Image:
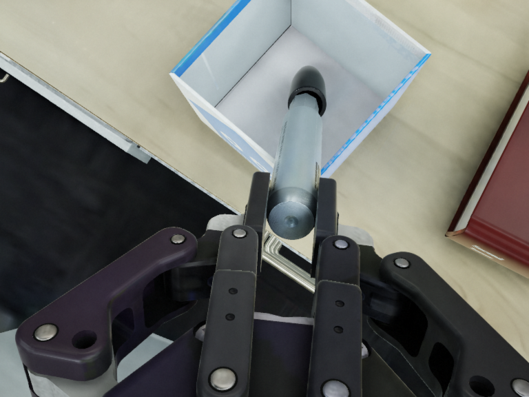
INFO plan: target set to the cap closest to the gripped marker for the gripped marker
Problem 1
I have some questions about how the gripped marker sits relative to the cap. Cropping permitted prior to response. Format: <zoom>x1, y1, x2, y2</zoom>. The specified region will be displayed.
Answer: <zoom>240, 70, 340, 170</zoom>
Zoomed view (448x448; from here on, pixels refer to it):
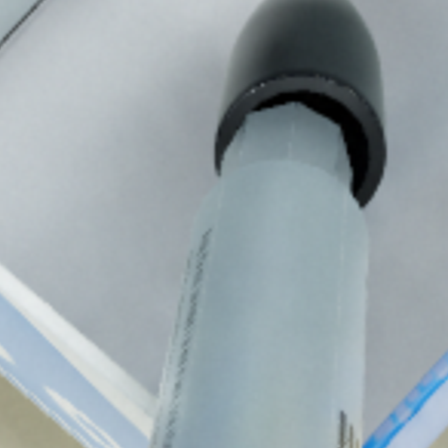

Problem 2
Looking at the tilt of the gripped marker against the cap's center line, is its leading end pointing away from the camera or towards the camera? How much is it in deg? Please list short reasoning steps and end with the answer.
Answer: Leading end at [287, 163]
50 mm back along its center line: [266, 333]
If it were straight, that would be at [275, 340]
The difference has a component of 6.8 px towards the camera
At about 8.32 px/mm, that's 6.8 / 8.32 = 0.8 mm
Its tail end leans asin(0.8 / 50) = 1° that way, so its leading end points away from the camera
So: 1 degree away

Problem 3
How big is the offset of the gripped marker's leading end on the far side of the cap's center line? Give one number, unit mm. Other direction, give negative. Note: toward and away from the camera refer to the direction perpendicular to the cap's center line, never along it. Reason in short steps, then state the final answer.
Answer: Leading end at [287, 163], cap at [299, 157]
Gap along the axis ≈ 2.5 mm
Pushed straight in, it lands at [288, 156]
Its miss has a component of 0.6 px towards the camera
Scale that way ≈ 7.41 px/mm
Offset = 0.6 / 7.41 = 0.1 mm
So: -0.1
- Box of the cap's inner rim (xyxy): [230, 89, 369, 221]
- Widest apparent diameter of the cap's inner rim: 140 px
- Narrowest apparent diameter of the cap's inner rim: 131 px
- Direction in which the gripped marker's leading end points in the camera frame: [0.11, -0.52, 0.85]
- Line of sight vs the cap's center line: 22 degrees
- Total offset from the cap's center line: 1.5 mm
